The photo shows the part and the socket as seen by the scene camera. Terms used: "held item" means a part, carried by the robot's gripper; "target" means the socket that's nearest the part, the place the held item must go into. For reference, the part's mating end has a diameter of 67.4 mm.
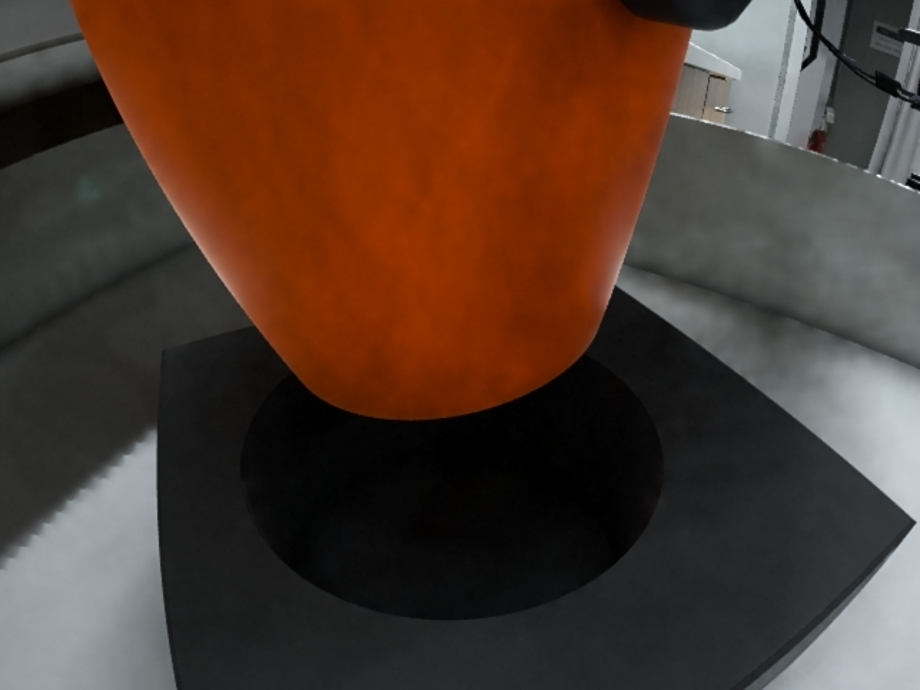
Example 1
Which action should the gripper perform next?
Tilt the part's tail end 8° to the right and 6° away from the viewer, pivoting on its bottom. Shift the part 7.5 mm toward the viewer. Then guide it straight in.
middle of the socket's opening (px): [451, 427]
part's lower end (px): [442, 309]
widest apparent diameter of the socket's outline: 423 px
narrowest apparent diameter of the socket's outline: 297 px
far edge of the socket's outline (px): [449, 321]
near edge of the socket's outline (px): [460, 620]
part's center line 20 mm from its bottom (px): [424, 193]
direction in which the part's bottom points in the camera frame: [0.03, 0.70, 0.72]
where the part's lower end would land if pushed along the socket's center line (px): [443, 400]
